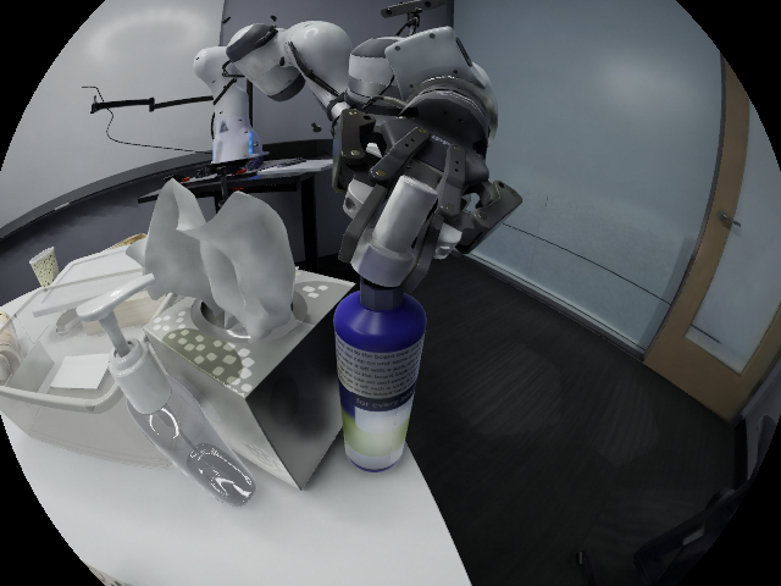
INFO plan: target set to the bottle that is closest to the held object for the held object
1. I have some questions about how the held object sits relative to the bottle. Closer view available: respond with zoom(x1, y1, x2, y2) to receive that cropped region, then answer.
zoom(270, 160, 450, 340)
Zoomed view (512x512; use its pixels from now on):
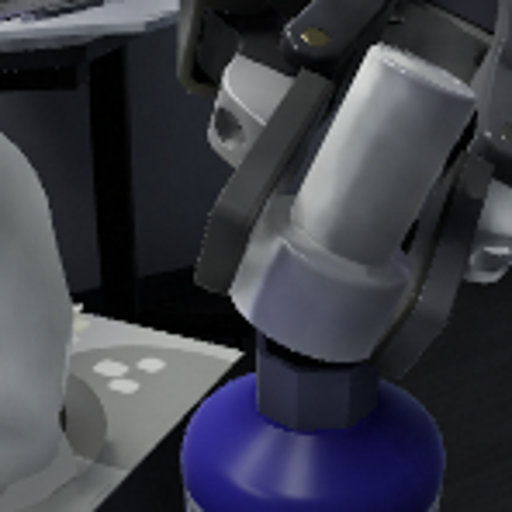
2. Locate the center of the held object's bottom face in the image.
(304, 309)
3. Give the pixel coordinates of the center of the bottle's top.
(317, 340)
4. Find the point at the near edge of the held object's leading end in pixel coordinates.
(299, 354)
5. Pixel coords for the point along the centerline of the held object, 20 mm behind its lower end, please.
(353, 212)
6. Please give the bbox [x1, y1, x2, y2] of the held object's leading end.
[227, 261, 378, 363]
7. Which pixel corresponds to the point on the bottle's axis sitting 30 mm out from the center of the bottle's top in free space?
(323, 176)
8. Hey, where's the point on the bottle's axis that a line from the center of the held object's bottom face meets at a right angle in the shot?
(318, 309)
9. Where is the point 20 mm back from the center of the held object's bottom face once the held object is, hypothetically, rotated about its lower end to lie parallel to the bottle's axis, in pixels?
(307, 199)
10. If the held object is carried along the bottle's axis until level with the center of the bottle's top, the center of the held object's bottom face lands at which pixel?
(303, 340)
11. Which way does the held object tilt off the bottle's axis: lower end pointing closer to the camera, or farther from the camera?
farther
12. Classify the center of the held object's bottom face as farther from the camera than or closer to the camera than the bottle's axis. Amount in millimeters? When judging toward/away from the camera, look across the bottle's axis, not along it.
0 mm
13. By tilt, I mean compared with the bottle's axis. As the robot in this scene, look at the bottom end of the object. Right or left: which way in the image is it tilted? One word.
left
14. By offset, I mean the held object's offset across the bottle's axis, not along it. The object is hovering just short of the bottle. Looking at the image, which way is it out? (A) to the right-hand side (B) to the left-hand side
B
